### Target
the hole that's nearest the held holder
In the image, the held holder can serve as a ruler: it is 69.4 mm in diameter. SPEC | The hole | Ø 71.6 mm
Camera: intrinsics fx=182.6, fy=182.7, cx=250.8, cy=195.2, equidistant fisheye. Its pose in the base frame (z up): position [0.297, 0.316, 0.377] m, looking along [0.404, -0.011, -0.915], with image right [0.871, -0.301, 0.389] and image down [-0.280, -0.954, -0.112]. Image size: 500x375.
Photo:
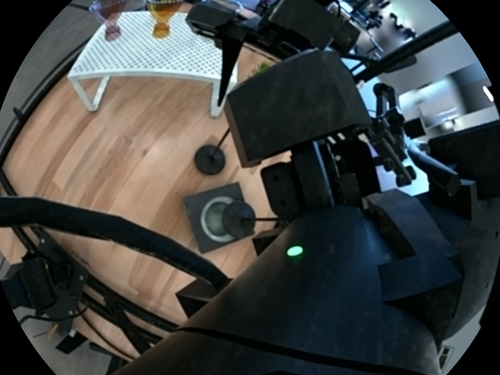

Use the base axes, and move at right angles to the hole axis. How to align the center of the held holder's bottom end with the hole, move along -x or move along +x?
-x

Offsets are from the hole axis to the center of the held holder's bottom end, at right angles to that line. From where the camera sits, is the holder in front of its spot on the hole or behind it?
behind

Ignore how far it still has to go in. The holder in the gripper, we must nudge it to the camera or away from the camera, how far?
To the camera, 27 mm.

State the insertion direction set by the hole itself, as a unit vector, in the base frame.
[0.00, 0.00, -1.00]

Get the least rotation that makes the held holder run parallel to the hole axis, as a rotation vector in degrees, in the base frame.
[-1, -3, 0]

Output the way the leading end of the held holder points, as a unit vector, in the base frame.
[-0.06, 0.01, -1.00]

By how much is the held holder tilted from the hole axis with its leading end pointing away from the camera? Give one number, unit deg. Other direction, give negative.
-3

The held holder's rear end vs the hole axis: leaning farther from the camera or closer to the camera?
Farther
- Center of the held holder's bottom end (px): (238, 219)
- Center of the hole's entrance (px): (223, 219)
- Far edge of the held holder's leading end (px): (255, 219)
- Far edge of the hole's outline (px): (241, 219)
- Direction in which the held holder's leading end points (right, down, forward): [-0.44, 0.11, 0.89]

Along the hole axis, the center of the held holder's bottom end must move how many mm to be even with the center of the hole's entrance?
Hard to tell from nearly end-on: about 0 to 17 mm. A look from the side would help.
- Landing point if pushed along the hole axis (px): (237, 219)
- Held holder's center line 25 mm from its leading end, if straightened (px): (243, 219)
